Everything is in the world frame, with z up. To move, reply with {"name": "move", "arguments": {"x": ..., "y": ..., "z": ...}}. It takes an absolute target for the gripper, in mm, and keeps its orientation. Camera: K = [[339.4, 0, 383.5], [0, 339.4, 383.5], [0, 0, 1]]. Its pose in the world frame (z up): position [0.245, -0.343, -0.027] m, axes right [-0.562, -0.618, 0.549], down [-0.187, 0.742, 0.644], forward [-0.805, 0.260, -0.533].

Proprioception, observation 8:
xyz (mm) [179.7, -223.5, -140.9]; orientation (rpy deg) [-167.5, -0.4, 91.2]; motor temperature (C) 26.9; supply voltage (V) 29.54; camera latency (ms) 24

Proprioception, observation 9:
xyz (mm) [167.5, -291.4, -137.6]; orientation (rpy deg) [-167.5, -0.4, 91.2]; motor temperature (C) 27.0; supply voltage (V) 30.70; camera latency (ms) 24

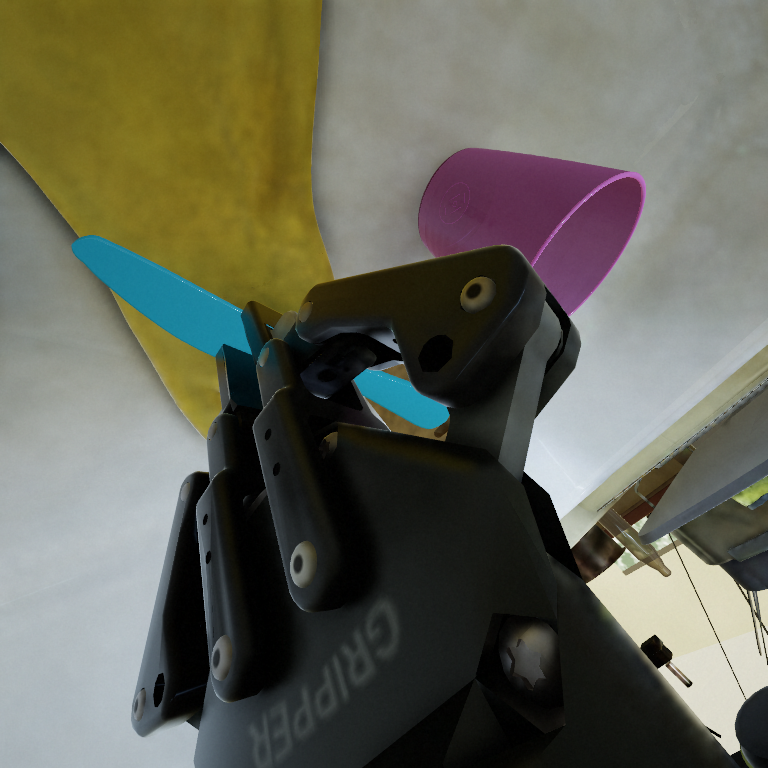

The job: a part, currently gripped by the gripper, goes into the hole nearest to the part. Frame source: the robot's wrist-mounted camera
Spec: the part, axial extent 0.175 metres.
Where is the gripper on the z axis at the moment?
-137.6 mm
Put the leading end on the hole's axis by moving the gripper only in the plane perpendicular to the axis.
{"name": "move", "arguments": {"x": 167.5, "y": -286.0, "z": -140.7}}
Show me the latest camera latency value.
24 ms
